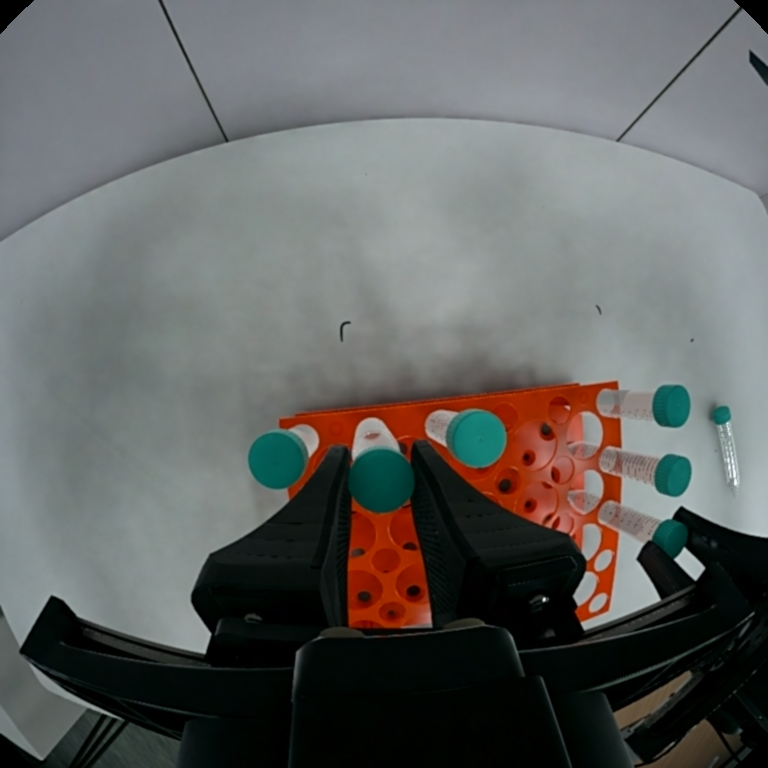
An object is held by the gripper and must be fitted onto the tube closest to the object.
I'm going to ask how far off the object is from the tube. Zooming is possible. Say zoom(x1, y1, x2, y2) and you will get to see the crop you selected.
zoom(300, 420, 450, 570)
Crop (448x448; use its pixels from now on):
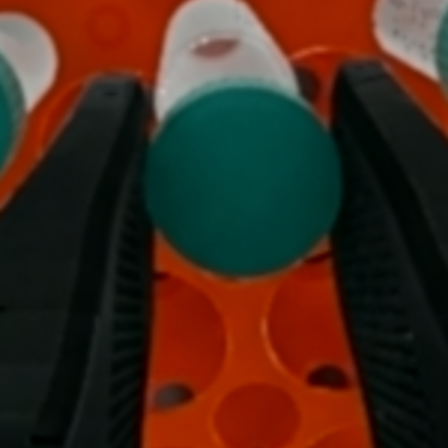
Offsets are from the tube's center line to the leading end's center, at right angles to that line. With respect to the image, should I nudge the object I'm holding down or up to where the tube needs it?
up
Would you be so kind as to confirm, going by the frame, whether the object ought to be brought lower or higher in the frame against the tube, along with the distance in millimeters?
Higher, 7 mm
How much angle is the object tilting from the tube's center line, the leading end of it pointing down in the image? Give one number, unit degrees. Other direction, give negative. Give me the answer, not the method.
4
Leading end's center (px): [241, 169]
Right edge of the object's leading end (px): [335, 167]
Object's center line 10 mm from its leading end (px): [244, 184]
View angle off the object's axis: 9°
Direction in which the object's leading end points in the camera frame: [-0.04, 0.10, 0.99]
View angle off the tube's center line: 10°
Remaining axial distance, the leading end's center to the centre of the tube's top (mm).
Unclear when looking along the axis: probably 0 to 9 mm. A side view would settle it.
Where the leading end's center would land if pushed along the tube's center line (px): [239, 160]
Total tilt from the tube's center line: 4°
